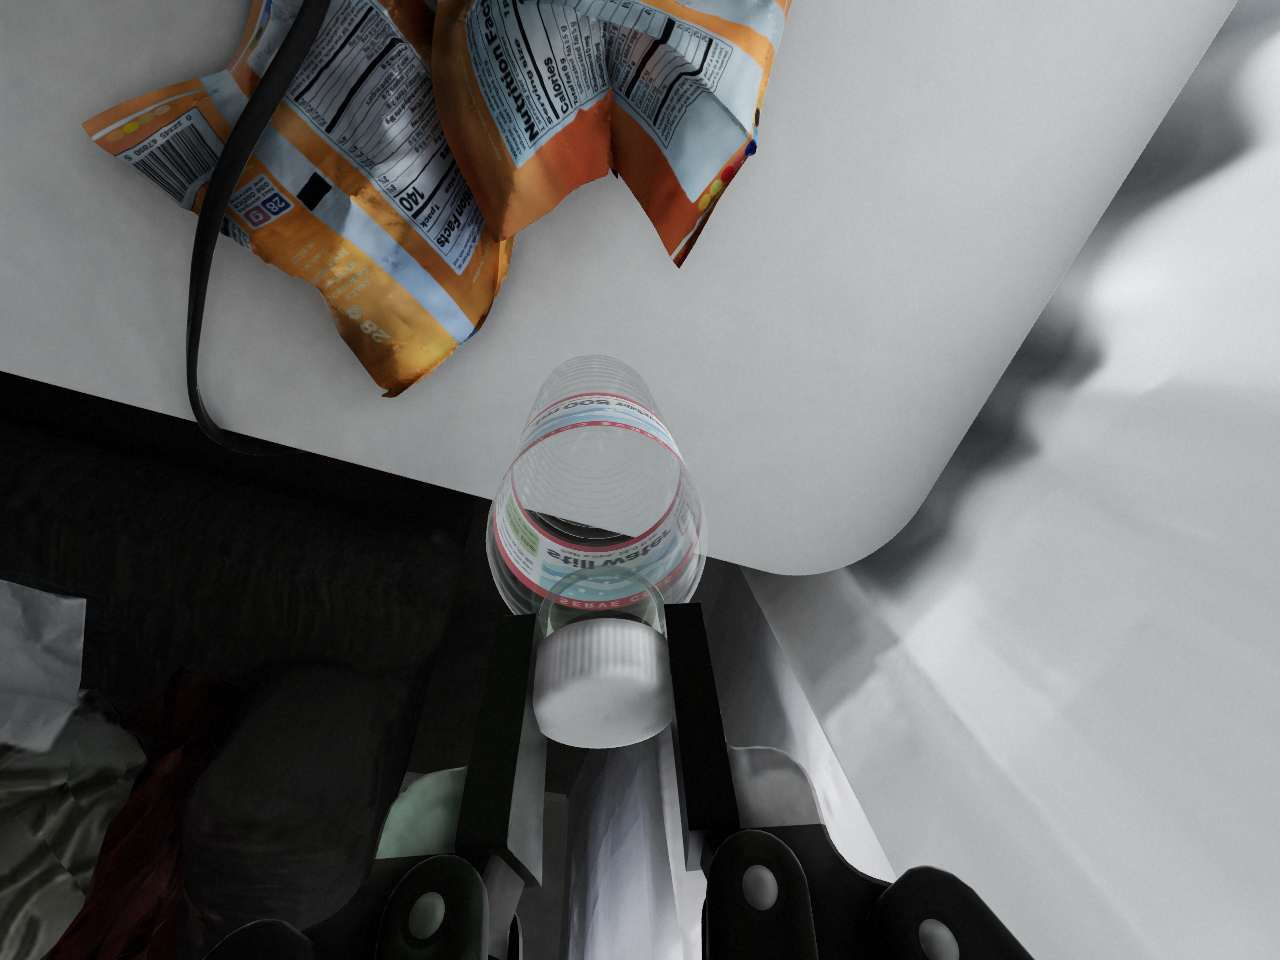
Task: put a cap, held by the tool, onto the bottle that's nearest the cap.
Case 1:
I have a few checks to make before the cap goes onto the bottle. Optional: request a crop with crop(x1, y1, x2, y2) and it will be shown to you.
crop(480, 520, 750, 790)
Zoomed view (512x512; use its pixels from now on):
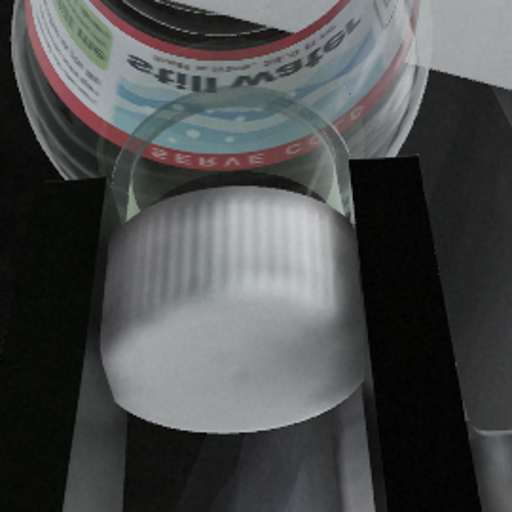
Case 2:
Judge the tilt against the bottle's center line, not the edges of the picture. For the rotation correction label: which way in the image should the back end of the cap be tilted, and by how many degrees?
Right, 2°
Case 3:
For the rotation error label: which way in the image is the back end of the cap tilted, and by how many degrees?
Left, 2°
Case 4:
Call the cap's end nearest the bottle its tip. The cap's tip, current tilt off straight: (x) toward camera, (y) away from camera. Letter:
x
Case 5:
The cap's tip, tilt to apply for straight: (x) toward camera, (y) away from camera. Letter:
y
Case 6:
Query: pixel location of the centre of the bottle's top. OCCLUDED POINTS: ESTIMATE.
(234, 195)
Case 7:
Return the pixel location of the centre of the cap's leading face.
(235, 266)
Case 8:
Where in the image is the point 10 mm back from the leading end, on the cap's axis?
(236, 361)
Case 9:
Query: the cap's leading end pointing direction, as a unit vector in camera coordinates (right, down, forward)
[-0.07, -0.62, 0.78]
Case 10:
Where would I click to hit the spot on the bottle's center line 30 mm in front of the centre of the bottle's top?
(245, 426)
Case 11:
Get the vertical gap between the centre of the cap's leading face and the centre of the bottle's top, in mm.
11.5
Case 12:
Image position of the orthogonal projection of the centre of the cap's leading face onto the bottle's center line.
(237, 268)
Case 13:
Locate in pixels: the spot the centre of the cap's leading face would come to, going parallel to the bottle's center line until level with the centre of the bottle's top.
(232, 193)
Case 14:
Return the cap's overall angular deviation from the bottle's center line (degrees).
15
